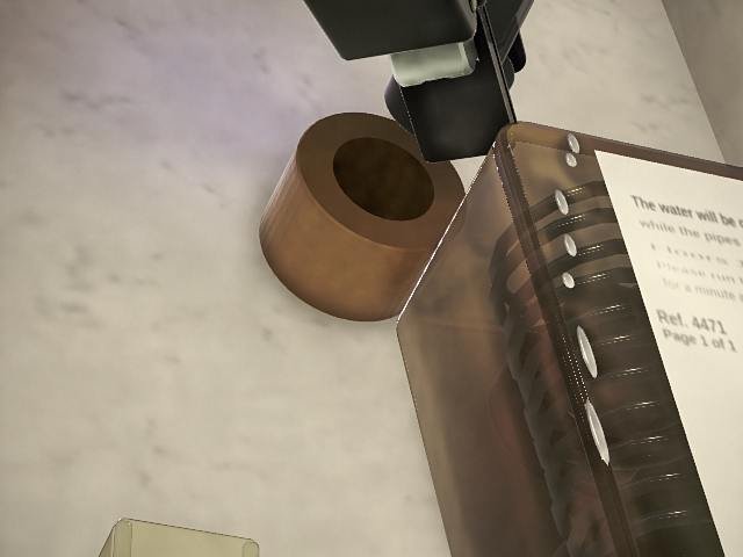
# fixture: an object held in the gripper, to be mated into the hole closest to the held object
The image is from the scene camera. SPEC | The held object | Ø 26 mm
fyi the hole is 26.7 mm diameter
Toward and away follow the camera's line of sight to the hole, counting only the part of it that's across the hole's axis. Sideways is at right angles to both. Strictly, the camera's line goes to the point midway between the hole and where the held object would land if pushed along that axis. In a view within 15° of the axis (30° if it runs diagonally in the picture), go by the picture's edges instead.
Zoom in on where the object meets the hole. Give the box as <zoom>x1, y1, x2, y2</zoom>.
<zoom>200, 0, 510, 310</zoom>
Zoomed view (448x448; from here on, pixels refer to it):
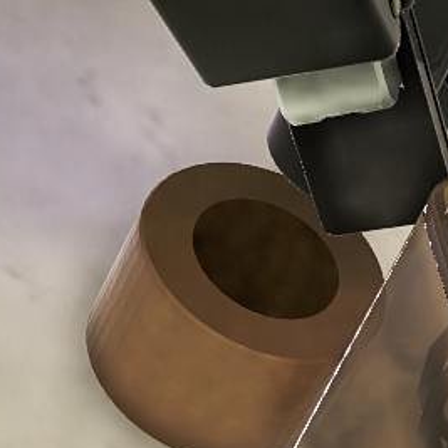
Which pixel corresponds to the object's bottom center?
(339, 163)
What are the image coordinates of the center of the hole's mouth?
(266, 258)
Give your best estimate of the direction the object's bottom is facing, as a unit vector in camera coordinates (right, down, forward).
[-0.35, 0.69, 0.63]
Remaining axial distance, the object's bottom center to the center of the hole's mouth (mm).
24.1 mm
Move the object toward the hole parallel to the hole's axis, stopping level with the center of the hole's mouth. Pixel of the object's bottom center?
(283, 262)
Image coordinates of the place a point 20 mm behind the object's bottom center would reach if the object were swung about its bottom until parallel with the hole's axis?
(391, 74)
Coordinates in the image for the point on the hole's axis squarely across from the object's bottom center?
(322, 158)
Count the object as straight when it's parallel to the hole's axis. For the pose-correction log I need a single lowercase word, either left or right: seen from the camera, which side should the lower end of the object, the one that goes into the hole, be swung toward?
left
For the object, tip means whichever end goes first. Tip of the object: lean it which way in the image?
Left
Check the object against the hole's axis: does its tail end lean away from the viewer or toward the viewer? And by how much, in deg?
5° away
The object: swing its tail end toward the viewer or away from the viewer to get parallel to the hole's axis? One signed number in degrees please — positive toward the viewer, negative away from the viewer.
5
